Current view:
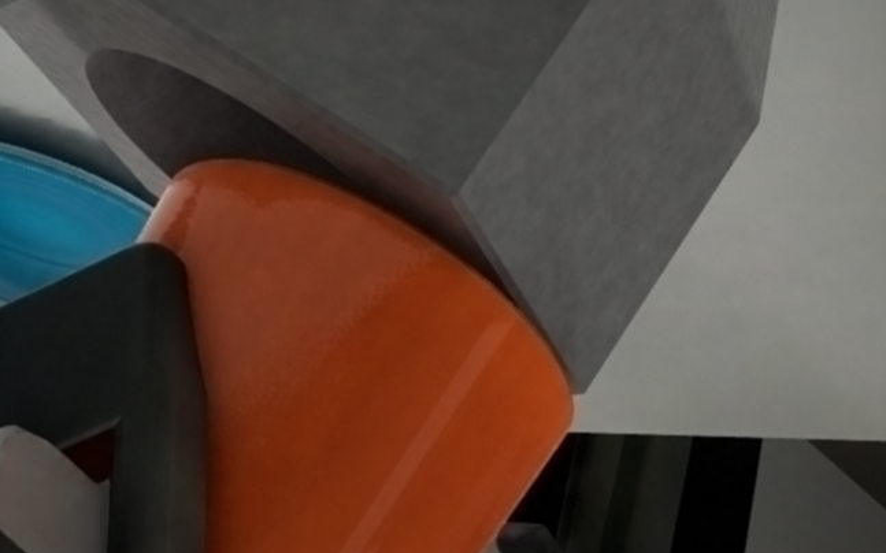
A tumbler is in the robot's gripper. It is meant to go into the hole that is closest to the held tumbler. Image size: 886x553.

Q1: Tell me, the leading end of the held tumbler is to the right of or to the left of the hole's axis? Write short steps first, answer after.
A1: Leading end at x=361, y=310, hole at x=266, y=194
Gap along the axis ≈ 4.6 mm
Pushed straight in, it lands at x=390, y=268
Its miss has a component of 143.7 px to the right
Scale that way ≈ 10.97 px/mm
Offset = 143.7 / 10.97 = 13.1 mm
Answer: Right
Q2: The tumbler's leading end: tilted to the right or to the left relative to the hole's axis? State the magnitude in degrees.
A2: Left, 1°
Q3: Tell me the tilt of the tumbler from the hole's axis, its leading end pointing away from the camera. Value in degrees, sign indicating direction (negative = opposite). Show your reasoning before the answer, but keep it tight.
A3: If it were straight, the tumbler would be seen about 78° from end-on
It's seen about 68° from end-on
Its tail end leans 78 - 68 = 10° nearer to the camera, so its leading end points further from the camera
Answer: 10
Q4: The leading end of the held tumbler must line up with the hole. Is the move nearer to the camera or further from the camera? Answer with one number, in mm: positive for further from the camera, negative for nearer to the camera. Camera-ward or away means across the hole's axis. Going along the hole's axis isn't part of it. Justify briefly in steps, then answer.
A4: Leading end at x=361, y=310, hole at x=266, y=194
Gap along the axis ≈ 4.6 mm
Pushed straight in, it lands at x=390, y=268
Its miss has a component of 9.8 px nearer to the camera
Scale that way ≈ 2.68 px/mm
Offset = 9.8 / 2.68 = 3.7 mm
Answer: 3.7
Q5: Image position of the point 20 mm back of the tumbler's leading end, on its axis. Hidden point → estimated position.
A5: x=243, y=494
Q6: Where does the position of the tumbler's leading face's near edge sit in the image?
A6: x=429, y=233
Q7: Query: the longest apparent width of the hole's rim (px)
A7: 453 px
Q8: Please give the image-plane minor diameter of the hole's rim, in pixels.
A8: 111 px
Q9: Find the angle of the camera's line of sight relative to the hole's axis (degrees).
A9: 76°
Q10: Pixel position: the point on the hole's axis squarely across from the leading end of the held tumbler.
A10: x=238, y=233
